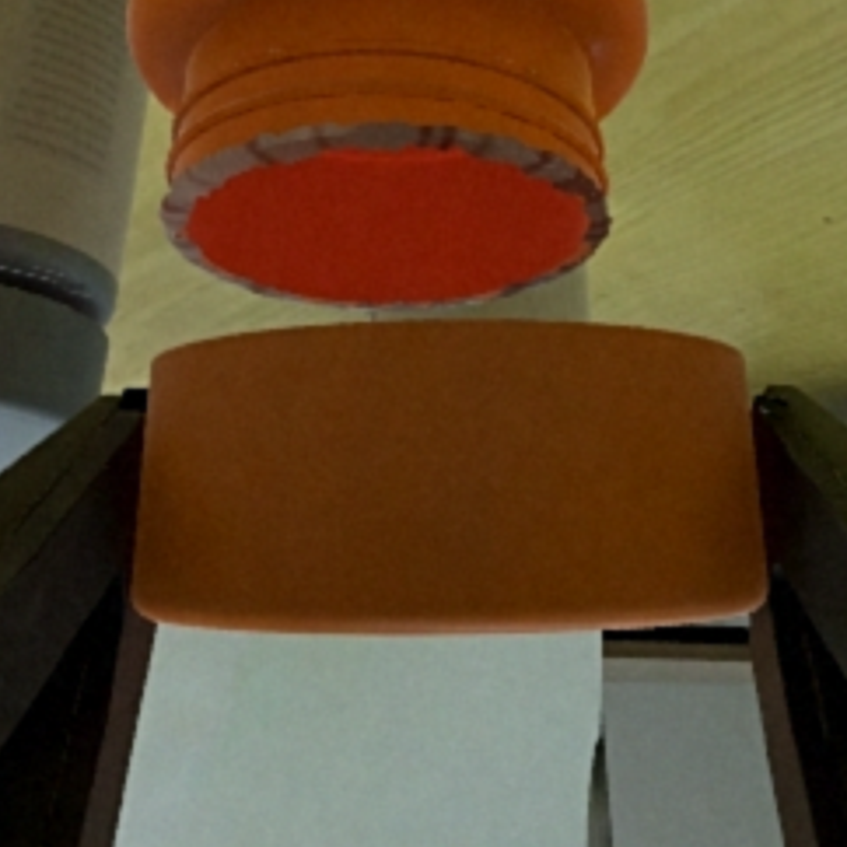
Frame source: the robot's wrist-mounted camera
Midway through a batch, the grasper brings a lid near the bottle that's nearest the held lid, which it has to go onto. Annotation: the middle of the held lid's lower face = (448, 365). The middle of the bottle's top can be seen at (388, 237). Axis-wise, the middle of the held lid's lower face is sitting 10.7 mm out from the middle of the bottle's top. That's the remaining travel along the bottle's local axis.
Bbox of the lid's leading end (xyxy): [152, 317, 743, 395]
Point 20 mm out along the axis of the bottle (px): (384, 472)
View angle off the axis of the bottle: 67 degrees
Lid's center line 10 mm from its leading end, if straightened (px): (449, 488)
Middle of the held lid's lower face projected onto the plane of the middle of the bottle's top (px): (446, 249)

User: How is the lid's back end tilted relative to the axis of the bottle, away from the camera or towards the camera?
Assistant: Away

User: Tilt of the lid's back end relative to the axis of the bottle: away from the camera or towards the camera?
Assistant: Away

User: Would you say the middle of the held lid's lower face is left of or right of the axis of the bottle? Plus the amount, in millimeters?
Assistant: 5.3 mm right

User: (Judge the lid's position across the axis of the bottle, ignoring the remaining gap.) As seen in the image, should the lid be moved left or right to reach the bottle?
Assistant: Left

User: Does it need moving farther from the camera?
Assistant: No.
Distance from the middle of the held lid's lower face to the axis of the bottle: 6.0 mm
